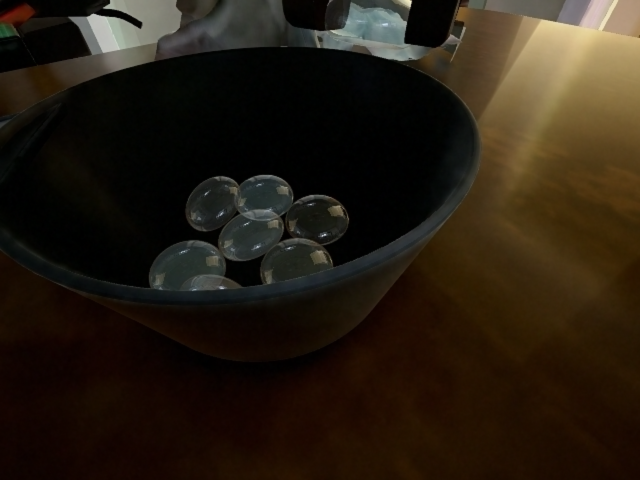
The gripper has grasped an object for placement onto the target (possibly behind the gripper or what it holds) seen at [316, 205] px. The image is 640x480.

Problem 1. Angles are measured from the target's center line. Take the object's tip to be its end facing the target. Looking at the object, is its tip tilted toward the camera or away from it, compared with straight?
toward

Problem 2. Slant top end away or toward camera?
toward

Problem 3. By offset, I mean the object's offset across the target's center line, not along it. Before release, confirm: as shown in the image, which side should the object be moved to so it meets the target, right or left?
Left

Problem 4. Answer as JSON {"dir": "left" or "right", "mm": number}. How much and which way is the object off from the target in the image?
{"dir": "right", "mm": 11}

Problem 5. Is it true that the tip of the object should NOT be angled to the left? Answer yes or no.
yes

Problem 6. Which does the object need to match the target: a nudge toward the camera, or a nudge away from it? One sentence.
It needs a nudge toward the camera.

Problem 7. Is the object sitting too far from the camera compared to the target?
Yes
